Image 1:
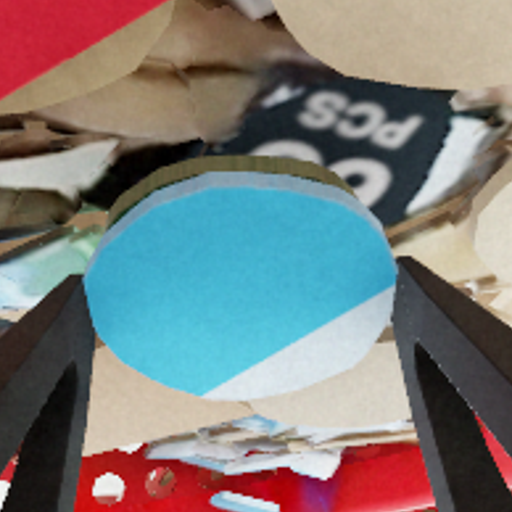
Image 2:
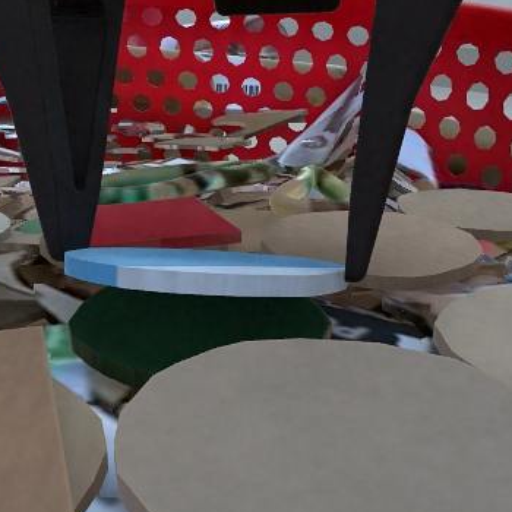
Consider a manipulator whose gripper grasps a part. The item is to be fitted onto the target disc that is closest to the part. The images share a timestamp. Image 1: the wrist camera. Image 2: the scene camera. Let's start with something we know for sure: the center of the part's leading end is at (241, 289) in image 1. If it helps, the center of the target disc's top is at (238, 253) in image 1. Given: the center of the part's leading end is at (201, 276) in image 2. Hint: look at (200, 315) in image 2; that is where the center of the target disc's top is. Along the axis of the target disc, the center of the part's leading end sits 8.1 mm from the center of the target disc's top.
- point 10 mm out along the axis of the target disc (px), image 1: (241, 301)
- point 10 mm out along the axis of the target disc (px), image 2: (200, 269)
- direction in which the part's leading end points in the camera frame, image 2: [-0.05, 0.99, 0.11]
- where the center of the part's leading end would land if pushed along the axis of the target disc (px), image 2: (201, 313)
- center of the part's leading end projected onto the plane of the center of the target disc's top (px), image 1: (238, 251)
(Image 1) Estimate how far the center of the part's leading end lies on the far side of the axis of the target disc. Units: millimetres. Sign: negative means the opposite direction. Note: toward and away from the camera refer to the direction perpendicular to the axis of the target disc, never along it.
-0.7
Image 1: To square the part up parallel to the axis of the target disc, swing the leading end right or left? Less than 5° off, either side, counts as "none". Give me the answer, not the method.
none
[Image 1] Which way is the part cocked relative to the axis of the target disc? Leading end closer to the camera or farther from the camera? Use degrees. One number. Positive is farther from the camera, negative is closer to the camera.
14.9
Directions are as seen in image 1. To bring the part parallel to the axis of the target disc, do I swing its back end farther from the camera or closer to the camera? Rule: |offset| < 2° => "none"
farther
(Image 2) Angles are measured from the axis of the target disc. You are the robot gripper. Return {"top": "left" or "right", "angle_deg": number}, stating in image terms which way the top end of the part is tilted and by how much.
{"top": "right", "angle_deg": 2.6}
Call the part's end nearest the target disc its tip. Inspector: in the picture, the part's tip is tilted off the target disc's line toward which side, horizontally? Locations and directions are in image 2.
Left
